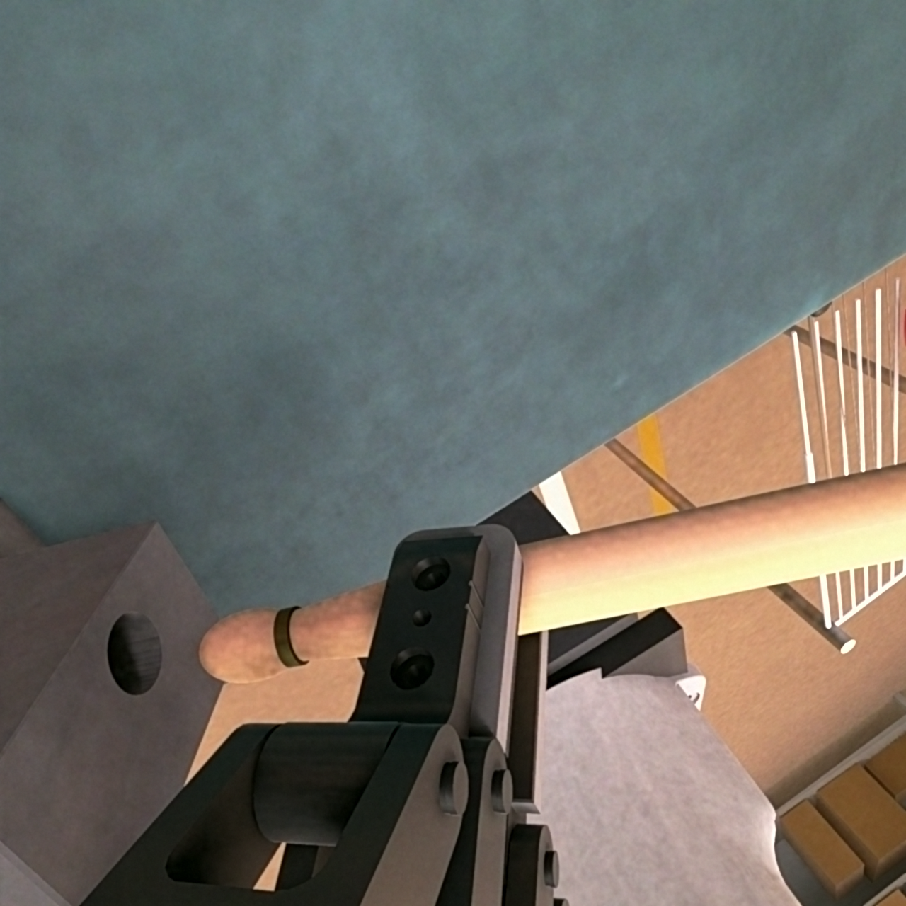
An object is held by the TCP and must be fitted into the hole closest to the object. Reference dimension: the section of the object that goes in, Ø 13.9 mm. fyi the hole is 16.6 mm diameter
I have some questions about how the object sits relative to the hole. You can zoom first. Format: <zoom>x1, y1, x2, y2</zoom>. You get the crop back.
<zoom>70, 530, 420, 880</zoom>
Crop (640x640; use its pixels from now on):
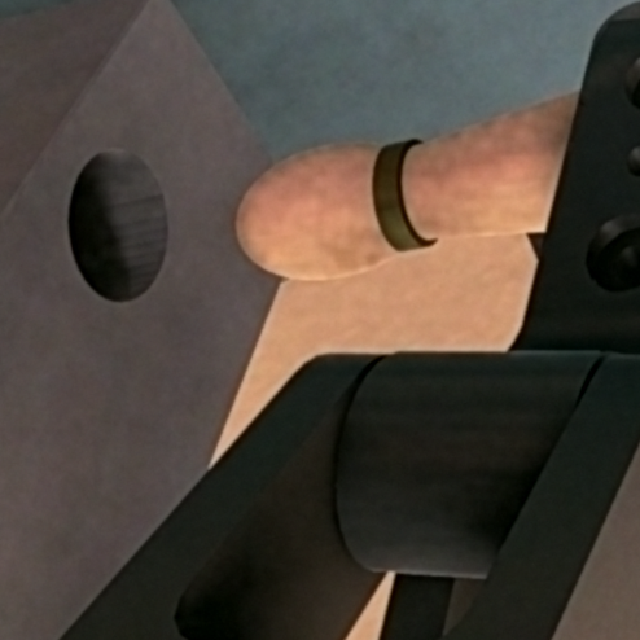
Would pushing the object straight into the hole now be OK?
No. Shift the object 3.3 mm up in the image. Then guide it straight in.
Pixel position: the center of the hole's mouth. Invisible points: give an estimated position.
[120, 223]
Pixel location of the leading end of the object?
[244, 228]
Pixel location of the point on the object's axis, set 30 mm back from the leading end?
[503, 175]
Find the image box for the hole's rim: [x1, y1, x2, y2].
[67, 148, 168, 302]
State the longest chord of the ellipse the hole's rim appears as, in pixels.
154 px
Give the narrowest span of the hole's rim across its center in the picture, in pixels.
100 px
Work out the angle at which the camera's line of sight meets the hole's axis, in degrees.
53°
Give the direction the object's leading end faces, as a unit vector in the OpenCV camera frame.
[-0.96, 0.23, 0.17]
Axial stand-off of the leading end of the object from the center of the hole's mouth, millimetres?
15.0 mm
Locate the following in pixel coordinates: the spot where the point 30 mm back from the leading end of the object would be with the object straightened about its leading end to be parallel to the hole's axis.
[502, 174]
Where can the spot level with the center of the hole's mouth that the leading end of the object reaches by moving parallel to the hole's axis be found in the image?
[122, 254]
